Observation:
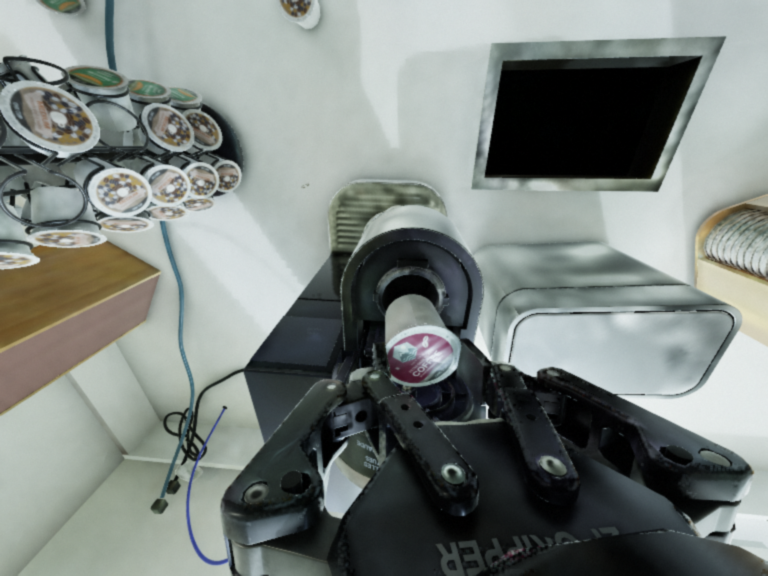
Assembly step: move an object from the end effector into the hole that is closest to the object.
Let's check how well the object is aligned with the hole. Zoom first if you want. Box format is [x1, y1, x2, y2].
[340, 260, 470, 390]
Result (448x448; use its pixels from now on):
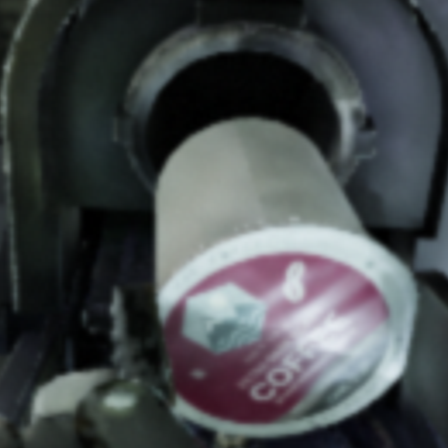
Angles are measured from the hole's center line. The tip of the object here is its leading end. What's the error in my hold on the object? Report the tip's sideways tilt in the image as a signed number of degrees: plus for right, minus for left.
-9°
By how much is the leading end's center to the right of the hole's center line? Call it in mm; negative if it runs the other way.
0
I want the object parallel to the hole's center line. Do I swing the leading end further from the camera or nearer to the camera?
Further
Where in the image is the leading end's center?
(241, 190)
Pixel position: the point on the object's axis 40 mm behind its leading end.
(277, 320)
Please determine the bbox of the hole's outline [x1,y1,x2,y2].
[148, 50, 339, 217]
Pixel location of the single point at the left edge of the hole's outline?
(145, 137)
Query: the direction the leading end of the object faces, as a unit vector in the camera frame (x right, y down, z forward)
[-0.08, -0.50, 0.86]
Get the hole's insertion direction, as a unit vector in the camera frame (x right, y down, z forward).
[0.09, -0.46, 0.89]
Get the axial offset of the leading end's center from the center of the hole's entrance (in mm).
23 mm
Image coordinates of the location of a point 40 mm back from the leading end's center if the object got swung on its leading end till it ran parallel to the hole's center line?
(240, 312)
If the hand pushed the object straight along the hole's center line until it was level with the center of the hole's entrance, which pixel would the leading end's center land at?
(242, 138)
